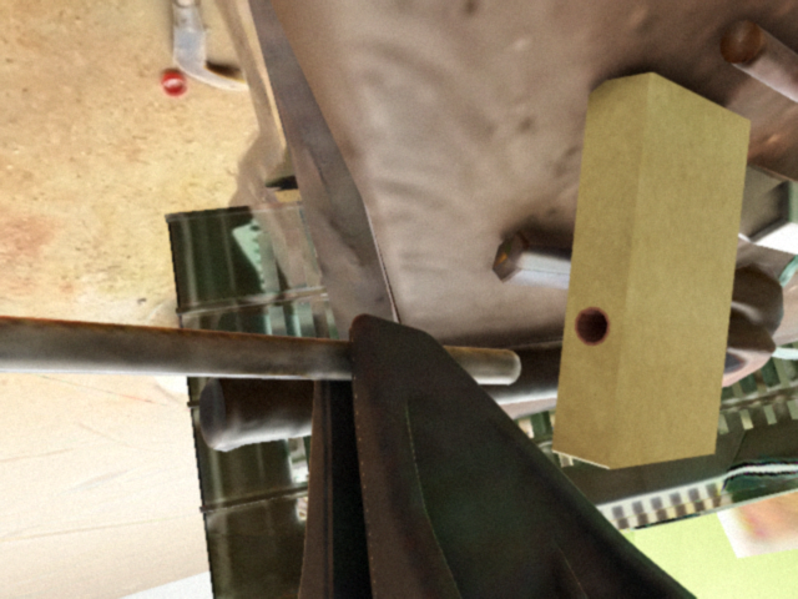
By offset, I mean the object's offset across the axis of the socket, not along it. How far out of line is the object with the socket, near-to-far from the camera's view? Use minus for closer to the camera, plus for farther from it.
-3.4 mm

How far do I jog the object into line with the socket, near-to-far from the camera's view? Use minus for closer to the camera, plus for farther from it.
+3.4 mm

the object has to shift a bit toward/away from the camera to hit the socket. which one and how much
away, 3.4 mm

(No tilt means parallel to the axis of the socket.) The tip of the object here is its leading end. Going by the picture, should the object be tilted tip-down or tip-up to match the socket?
tip-up

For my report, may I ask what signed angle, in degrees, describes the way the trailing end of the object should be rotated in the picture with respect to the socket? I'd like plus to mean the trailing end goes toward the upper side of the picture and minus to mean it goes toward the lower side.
-2°

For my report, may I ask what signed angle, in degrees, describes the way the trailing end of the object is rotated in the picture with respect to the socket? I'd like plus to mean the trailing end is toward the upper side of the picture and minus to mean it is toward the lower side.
+2°

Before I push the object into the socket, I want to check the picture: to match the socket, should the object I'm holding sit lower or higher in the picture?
higher
